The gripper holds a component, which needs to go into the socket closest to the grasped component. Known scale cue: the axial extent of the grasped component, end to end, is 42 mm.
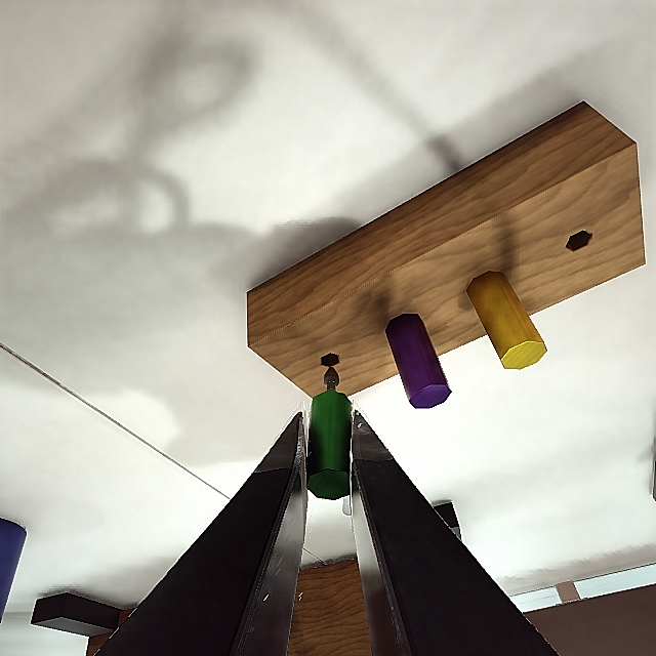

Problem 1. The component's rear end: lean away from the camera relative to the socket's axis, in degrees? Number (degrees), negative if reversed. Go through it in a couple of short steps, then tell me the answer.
If it were straight, the component would be seen about 53° from end-on
It's seen about 39° from end-on
Its rear end leans 53 - 39 = 14° nearer to the camera, so its leading end points further from the camera
Answer: -14
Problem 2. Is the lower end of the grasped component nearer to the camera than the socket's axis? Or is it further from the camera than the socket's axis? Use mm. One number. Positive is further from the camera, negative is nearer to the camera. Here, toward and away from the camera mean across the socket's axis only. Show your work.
Leading end at [331, 368], socket at [330, 360]
Gap along the axis ≈ 6.1 mm
Pushed straight in, it lands at [328, 353]
Its miss has a component of 7.8 px nearer to the camera
Scale that way ≈ 1.99 px/mm
Offset = 7.8 / 1.99 = 3.9 mm
Answer: -3.9
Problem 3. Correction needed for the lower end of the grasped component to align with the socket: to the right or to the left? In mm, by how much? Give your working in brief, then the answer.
Leading end at [331, 368], socket at [330, 360]
Gap along the axis ≈ 6.1 mm
Pushed straight in, it lands at [328, 353]
Its miss has a component of 0.3 px to the left
Scale that way ≈ 3.17 px/mm
Offset = 0.3 / 3.17 = 0.1 mm
Answer: 0.1 mm right
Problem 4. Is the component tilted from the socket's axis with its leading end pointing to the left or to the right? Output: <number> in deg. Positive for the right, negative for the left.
6
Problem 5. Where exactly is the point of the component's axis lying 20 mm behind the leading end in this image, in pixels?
[331, 416]
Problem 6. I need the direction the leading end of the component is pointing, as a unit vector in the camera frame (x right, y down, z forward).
[0.01, -0.56, 0.83]
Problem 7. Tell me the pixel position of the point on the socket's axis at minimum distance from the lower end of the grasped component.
[332, 376]
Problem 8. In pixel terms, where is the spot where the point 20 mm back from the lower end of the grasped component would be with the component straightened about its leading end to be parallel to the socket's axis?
[341, 426]
